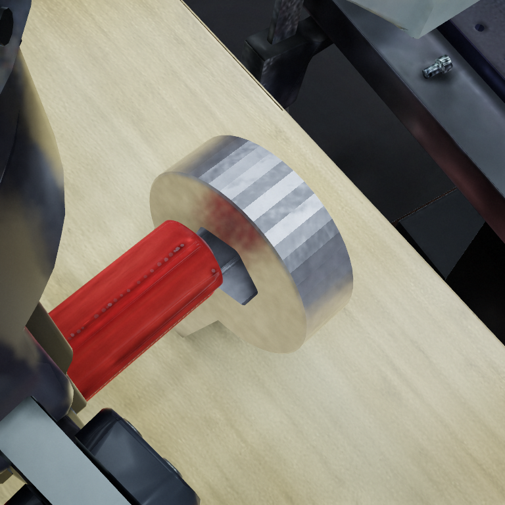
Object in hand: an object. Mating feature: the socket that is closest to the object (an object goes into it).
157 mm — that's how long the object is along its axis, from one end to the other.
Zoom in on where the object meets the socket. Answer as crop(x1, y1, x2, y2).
crop(20, 170, 330, 480)
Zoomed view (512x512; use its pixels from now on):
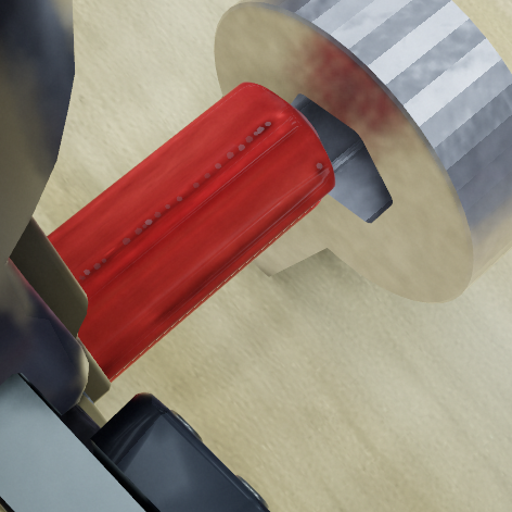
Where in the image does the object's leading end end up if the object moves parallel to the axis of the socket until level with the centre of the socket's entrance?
(312, 117)
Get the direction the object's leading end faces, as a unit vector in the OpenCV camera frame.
[0.70, -0.59, 0.41]
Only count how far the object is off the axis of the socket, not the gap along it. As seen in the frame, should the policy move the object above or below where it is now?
Below
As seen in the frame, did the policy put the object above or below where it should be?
Above
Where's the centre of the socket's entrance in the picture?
(335, 159)
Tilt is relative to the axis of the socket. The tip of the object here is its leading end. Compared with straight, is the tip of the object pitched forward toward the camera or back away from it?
The tip is pitched forward toward the camera.
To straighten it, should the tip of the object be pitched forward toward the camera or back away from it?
The tip should be pitched back away from the camera.
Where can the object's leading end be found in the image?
(301, 126)
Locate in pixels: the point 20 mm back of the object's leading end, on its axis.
(222, 191)
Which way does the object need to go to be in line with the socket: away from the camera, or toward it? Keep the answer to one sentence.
It needs to go away from the camera.
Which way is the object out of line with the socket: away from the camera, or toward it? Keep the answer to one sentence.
It is out of line toward the camera.
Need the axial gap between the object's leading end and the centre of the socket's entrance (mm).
2.9 mm
